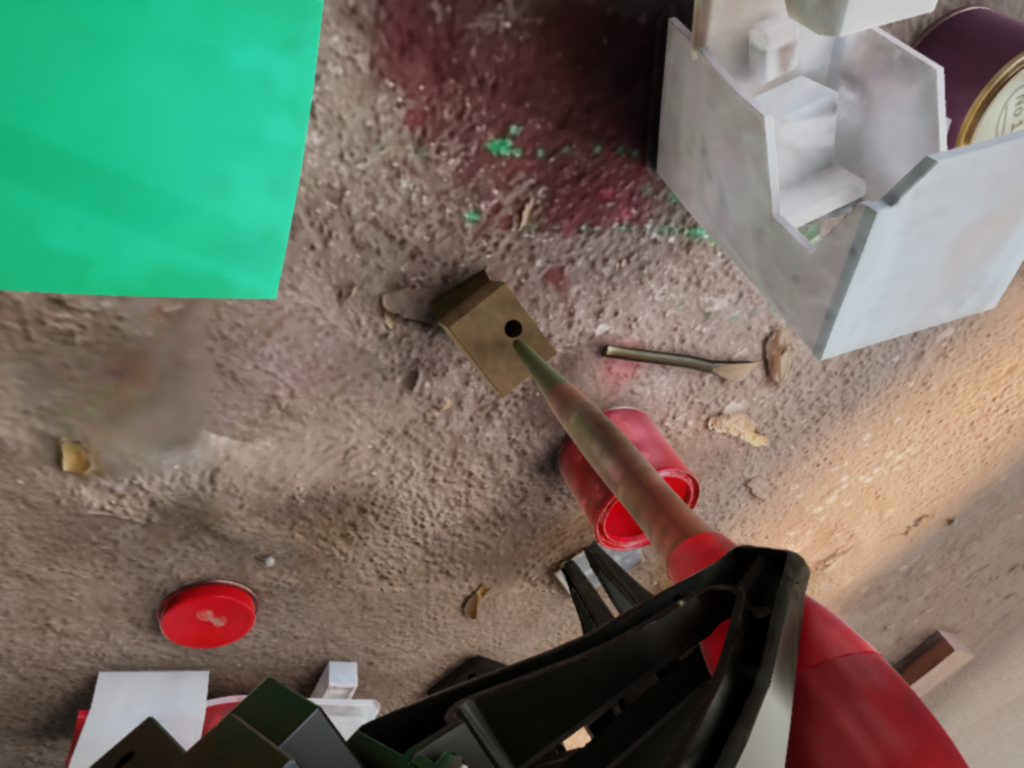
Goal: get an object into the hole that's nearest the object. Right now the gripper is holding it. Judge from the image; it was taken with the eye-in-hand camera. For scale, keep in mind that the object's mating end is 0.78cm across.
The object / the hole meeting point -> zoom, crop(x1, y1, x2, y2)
crop(460, 310, 560, 410)
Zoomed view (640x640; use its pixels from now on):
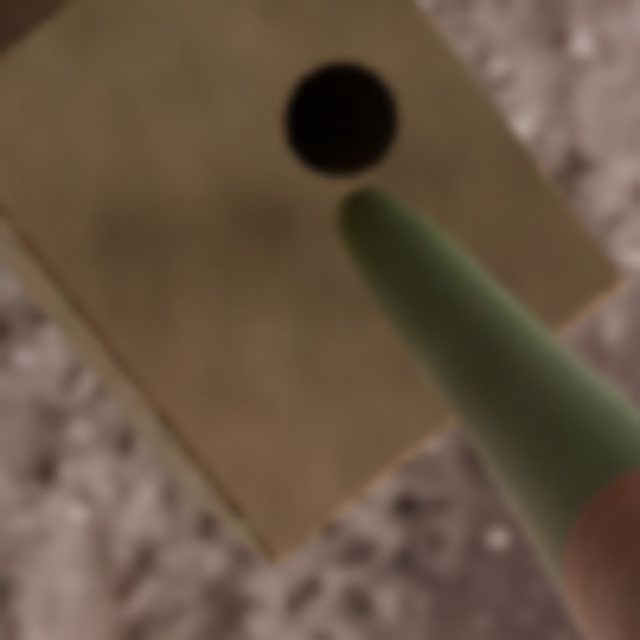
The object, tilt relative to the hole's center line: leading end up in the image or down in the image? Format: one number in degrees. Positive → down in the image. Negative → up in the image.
-4.6
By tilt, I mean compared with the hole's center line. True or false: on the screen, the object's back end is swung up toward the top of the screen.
False
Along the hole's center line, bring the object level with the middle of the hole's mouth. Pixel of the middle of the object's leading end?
(341, 200)
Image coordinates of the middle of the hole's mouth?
(341, 120)
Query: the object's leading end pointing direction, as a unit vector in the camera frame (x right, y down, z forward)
[-0.15, -0.24, 0.96]
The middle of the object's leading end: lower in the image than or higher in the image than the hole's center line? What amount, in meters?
lower, 0.007 m
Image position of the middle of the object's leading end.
(358, 207)
